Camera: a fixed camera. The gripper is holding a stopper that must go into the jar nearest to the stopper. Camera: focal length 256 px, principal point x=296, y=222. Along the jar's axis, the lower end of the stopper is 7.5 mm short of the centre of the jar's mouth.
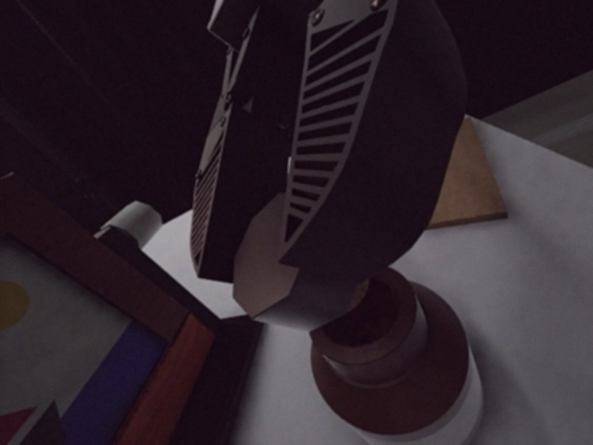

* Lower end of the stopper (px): x=342, y=280
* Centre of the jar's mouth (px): x=356, y=305
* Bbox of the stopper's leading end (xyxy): [318, 249, 371, 315]
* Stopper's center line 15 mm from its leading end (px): x=307, y=265
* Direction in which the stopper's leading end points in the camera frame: [0.74, 0.39, 0.55]
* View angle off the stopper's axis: 42°
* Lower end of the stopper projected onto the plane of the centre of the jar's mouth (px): x=352, y=295

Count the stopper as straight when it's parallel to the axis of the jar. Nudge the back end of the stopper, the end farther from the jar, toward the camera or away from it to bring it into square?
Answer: Away from it

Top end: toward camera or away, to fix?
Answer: away

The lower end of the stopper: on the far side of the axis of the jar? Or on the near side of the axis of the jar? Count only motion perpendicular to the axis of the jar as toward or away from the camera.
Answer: Far side

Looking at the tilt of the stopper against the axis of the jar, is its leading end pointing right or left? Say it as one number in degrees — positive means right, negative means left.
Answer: 23

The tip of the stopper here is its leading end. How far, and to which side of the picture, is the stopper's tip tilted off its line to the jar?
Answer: 23° to the right
